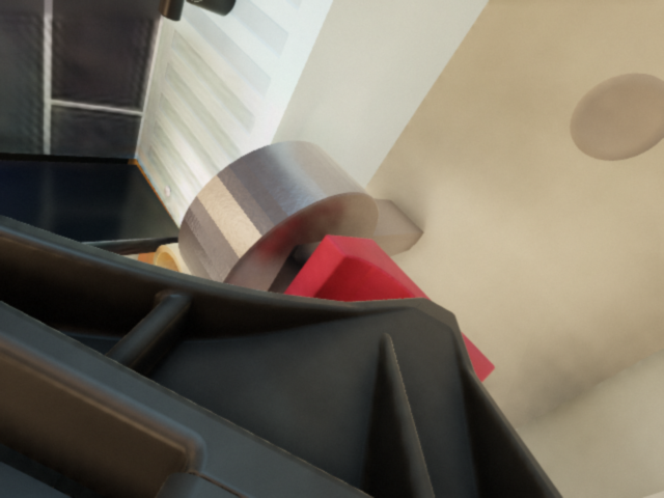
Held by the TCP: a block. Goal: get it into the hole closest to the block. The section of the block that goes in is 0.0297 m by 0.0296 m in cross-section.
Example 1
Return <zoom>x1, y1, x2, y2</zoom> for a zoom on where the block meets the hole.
<zoom>260, 150, 450, 340</zoom>
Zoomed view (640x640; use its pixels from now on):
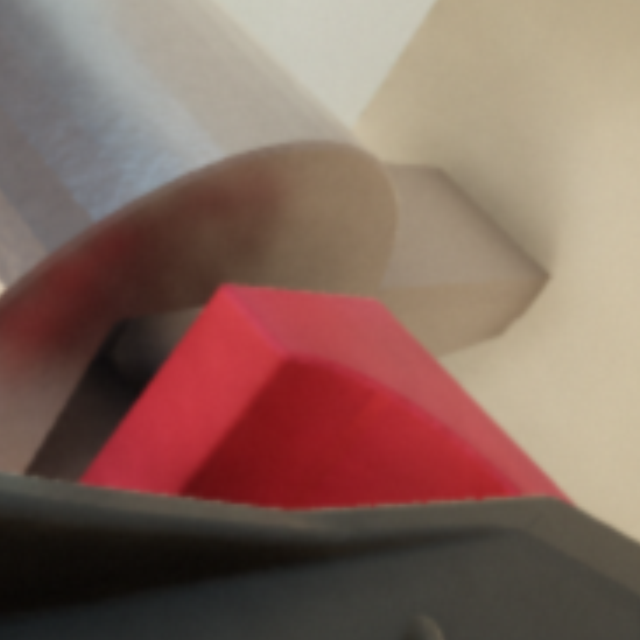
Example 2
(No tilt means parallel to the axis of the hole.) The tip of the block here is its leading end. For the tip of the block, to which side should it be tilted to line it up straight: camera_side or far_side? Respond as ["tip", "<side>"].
["tip", "camera_side"]
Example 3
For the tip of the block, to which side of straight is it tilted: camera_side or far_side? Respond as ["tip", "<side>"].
["tip", "far_side"]
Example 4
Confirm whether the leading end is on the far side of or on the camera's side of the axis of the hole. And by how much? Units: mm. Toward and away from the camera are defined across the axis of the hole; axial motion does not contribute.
camera's side, 9 mm
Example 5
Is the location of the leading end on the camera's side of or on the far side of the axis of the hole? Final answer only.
camera's side
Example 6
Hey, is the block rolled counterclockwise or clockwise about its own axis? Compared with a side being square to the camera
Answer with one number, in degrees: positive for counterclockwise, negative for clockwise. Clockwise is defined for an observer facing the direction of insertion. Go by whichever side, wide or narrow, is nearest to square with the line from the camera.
28
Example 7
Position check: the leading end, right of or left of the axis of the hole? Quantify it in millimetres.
right, 7 mm
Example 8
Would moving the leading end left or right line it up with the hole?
left
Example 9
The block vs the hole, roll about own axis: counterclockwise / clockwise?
clockwise
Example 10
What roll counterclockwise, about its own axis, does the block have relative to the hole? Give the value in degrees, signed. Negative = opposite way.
-9
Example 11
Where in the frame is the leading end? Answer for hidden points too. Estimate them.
[227, 390]
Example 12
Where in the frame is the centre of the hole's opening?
[154, 395]
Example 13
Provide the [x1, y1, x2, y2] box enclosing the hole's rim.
[4, 291, 296, 505]
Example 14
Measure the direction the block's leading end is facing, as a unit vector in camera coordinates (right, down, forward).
[-0.58, -0.68, 0.45]
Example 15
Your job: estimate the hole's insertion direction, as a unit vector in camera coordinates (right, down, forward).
[-0.59, -0.70, 0.39]
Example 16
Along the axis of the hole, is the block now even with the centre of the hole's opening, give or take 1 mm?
no
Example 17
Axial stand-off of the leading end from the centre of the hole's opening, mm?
9 mm
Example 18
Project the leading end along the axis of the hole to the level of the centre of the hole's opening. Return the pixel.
[181, 333]
